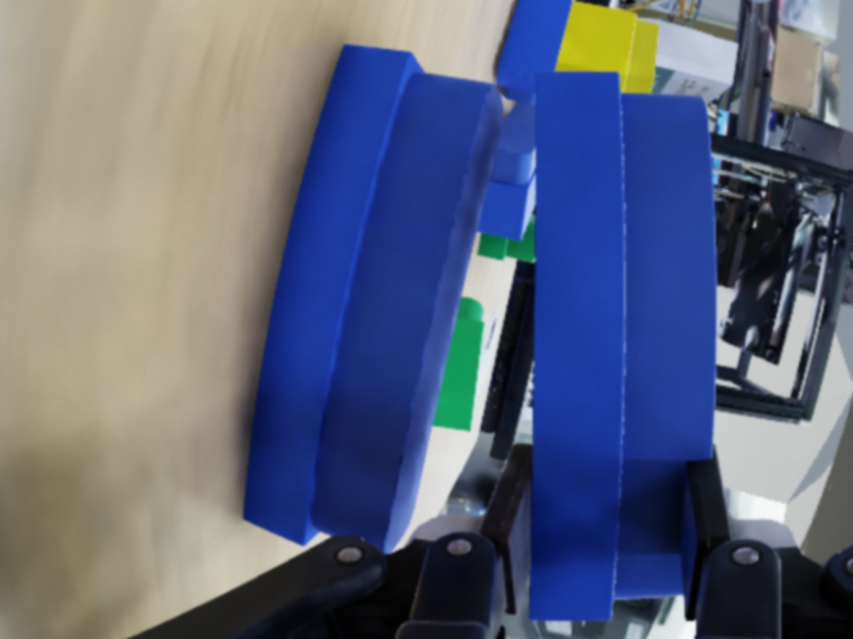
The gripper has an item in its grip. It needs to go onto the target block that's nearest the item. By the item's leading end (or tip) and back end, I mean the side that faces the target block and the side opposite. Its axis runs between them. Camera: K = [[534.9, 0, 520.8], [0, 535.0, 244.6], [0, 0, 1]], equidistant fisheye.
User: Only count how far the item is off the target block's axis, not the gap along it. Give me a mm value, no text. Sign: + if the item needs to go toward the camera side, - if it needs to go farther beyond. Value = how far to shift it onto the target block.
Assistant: -3.1

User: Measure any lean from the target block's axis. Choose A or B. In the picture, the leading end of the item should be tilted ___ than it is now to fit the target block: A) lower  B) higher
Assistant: B

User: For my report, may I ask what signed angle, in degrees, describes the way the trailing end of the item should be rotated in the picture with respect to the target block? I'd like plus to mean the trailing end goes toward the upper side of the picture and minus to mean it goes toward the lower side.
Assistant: -12.6°
